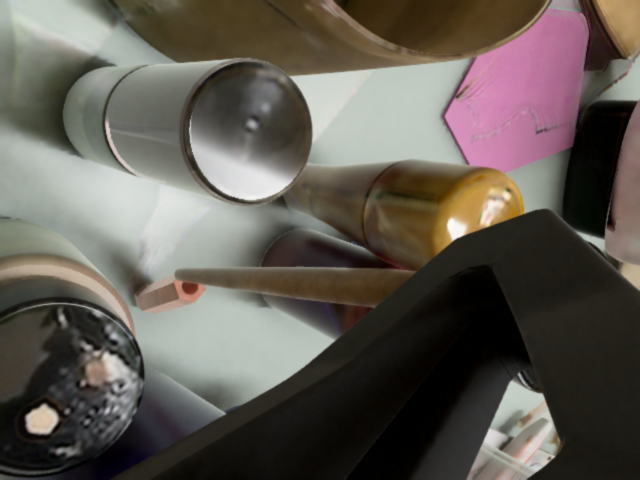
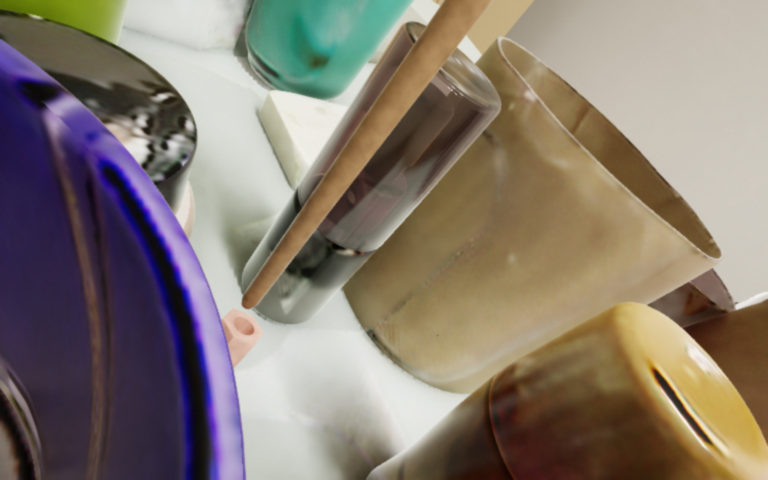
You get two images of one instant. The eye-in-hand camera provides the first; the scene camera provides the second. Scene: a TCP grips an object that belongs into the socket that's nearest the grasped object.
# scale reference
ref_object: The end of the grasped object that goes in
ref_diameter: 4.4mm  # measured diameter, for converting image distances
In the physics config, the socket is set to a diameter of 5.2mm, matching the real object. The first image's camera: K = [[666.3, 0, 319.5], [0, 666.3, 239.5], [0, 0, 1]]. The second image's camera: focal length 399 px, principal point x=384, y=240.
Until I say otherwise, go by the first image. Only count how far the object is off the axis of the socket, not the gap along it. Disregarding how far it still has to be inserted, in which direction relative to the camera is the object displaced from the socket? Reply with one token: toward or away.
toward
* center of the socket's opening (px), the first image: x=190, y=286
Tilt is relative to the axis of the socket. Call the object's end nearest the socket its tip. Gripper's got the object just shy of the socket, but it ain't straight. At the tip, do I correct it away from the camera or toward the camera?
Toward
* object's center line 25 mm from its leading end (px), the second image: x=302, y=227
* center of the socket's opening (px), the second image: x=244, y=325
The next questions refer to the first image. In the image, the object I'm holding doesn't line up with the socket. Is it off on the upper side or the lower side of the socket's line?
upper
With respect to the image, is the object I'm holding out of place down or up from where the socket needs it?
up
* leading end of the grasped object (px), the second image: x=246, y=305
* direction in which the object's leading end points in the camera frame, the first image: [-0.49, 0.02, 0.87]
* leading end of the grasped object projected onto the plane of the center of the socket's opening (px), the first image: x=177, y=275
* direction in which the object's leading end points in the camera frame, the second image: [-0.60, 0.70, 0.38]
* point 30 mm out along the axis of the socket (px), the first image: x=227, y=272
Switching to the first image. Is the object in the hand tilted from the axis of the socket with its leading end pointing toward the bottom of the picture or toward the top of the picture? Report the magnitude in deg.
8° up
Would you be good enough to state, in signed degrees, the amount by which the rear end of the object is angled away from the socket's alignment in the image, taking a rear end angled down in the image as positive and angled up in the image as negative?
+8°
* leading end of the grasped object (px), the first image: x=178, y=274
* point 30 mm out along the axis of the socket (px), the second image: x=328, y=230
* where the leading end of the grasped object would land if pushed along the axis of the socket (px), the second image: x=242, y=309
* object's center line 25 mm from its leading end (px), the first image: x=207, y=276
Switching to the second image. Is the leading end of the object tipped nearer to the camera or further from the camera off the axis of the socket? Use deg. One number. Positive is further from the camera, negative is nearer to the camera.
8
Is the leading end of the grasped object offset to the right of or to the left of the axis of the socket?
left
